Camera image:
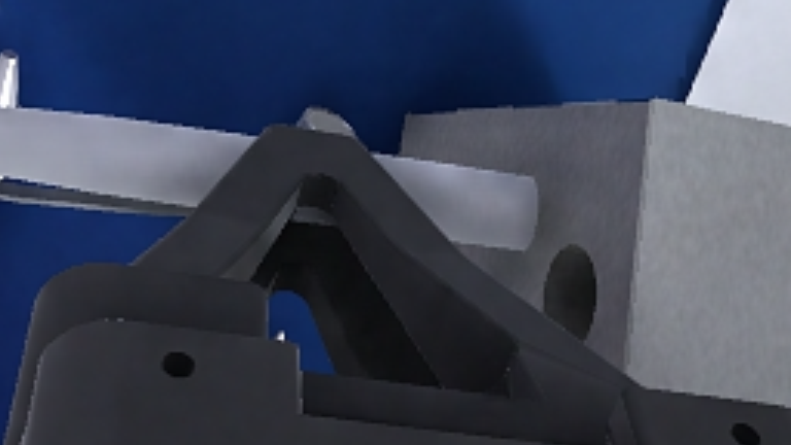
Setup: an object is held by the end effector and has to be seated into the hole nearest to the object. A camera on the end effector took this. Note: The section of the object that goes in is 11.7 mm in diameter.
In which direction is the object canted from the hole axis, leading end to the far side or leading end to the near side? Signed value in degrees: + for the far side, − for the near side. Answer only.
-10
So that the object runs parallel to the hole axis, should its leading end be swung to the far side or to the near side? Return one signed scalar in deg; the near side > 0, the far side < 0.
-10
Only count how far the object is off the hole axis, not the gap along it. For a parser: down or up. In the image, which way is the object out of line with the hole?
up
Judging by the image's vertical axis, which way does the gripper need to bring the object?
Down
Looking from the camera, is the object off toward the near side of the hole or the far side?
Far side
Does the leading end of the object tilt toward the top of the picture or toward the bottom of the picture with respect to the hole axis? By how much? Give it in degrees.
Up, 1°
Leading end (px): [526, 213]
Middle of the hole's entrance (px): [568, 298]
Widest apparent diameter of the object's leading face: 74 px
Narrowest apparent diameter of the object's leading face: 23 px
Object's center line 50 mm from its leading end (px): [208, 171]
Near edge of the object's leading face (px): [538, 214]
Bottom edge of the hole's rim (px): [562, 353]
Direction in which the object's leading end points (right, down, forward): [0.97, 0.17, 0.19]
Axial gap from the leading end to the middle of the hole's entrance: 2 mm
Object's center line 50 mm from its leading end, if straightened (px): [220, 163]
